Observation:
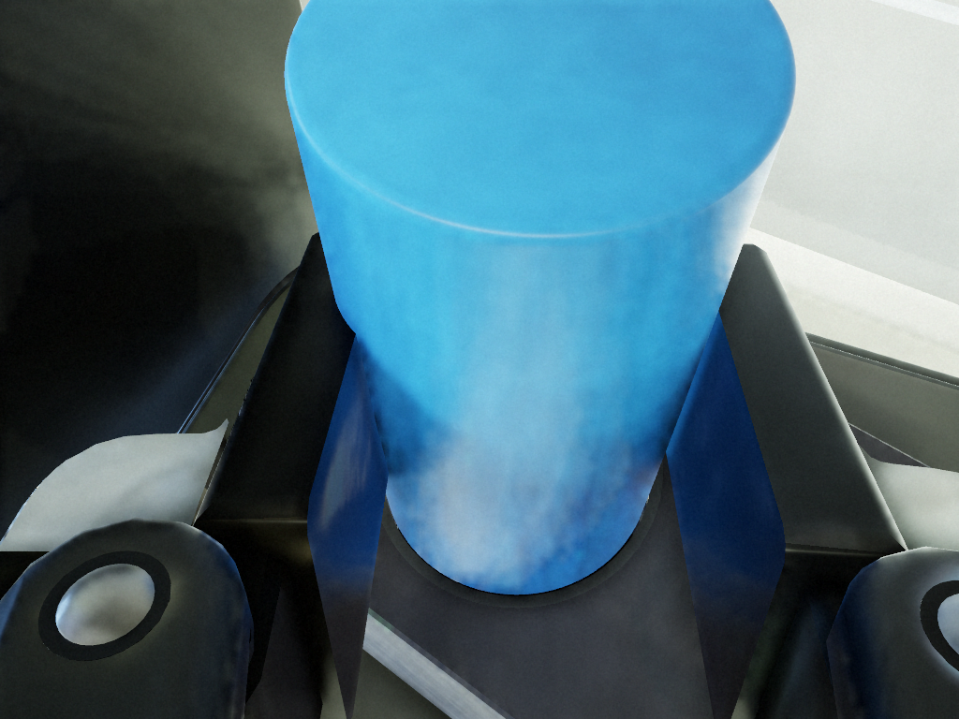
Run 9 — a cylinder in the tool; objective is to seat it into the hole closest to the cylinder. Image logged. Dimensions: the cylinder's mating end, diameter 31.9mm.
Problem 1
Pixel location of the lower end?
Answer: [516, 467]

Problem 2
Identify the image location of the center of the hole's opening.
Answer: [517, 463]

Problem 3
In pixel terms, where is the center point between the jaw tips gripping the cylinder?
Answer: [521, 326]

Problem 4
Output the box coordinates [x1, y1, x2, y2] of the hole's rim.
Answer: [383, 350, 651, 595]

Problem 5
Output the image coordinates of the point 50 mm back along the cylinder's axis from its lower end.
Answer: [532, 169]

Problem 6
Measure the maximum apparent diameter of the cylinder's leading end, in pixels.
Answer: 262 px

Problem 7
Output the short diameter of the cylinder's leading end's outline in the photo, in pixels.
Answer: 238 px

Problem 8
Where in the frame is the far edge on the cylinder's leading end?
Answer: [519, 356]

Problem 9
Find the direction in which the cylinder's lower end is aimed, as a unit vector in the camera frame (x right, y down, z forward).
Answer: [0.01, 0.53, 0.85]

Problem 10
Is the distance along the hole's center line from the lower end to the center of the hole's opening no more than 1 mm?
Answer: No

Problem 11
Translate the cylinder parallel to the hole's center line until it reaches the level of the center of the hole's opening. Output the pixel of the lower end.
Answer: [516, 478]

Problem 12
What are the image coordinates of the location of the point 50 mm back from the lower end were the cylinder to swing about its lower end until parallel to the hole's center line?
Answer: [525, 173]

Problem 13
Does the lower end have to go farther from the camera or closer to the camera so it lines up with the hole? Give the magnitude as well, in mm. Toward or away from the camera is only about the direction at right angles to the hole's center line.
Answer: Farther, 2.0 mm

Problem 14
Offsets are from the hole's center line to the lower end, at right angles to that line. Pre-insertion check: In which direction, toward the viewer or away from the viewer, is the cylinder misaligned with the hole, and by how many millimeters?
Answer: Toward the viewer, 2.0 mm

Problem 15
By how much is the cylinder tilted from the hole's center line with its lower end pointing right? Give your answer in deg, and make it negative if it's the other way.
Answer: -1

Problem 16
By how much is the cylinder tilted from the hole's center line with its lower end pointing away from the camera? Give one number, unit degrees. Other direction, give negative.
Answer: -1
